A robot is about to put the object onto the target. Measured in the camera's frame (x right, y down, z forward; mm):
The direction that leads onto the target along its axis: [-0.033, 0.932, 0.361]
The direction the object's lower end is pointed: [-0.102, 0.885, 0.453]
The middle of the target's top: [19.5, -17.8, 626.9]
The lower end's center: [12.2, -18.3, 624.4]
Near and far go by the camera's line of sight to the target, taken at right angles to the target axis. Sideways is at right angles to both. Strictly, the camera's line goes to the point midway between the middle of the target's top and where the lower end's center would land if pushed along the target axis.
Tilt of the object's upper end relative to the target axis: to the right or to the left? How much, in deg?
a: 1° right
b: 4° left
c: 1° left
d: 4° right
d
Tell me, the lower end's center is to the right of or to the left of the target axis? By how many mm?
Left, 7.3 mm
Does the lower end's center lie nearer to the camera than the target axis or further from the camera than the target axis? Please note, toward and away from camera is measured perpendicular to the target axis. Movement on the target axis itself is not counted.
Nearer
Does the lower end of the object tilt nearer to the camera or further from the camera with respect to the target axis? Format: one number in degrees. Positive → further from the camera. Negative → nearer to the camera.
+6
